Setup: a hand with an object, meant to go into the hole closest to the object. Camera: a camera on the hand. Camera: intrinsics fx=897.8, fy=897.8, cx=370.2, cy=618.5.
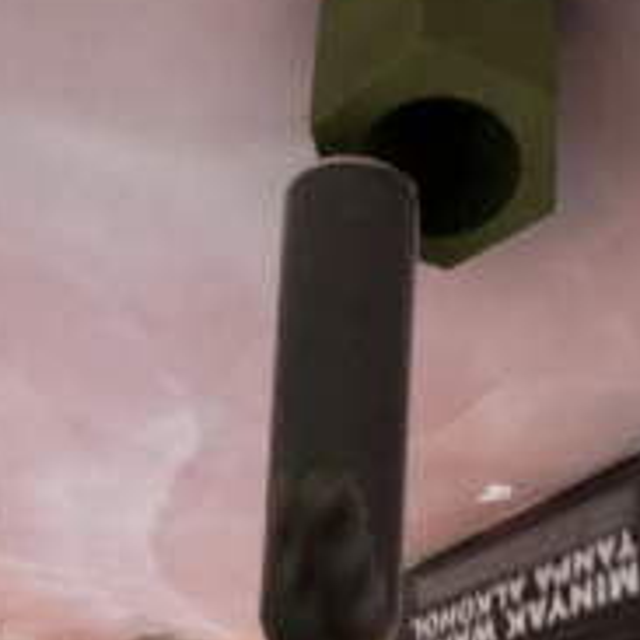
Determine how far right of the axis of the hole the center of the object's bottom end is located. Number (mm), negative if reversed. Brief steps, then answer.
Leading end at (352, 193), hole at (437, 172)
Gap along the axis ≈ 4.8 mm
Pushed straight in, it lands at (353, 164)
Its miss has a component of 83.7 px left
Scale that way ≈ 8.18 px/mm
Offset = 83.7 / 8.18 = 10.2 mm
Final answer: -10.2
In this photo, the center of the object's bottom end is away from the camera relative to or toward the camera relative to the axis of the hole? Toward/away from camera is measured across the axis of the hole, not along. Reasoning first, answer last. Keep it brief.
Leading end at (352, 193), hole at (437, 172)
Gap along the axis ≈ 4.8 mm
Pushed straight in, it lands at (353, 164)
Its miss has a component of 5.5 px toward the camera
Scale that way ≈ 6.97 px/mm
Offset = 5.5 / 6.97 = 0.8 mm
Final answer: toward
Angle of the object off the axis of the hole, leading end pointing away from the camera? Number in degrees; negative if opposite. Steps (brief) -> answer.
If it were straight, the object would be seen about 42° from end-on
It's seen about 61° from end-on
Its rear end leans 61 - 42 = 19° away from the camera, so its leading end points toward the camera
Final answer: -19
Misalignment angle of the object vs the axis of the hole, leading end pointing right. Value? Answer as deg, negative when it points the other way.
1
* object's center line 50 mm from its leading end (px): (328, 609)
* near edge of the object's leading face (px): (349, 154)
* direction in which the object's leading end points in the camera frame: [0.05, -1.00, 0.06]
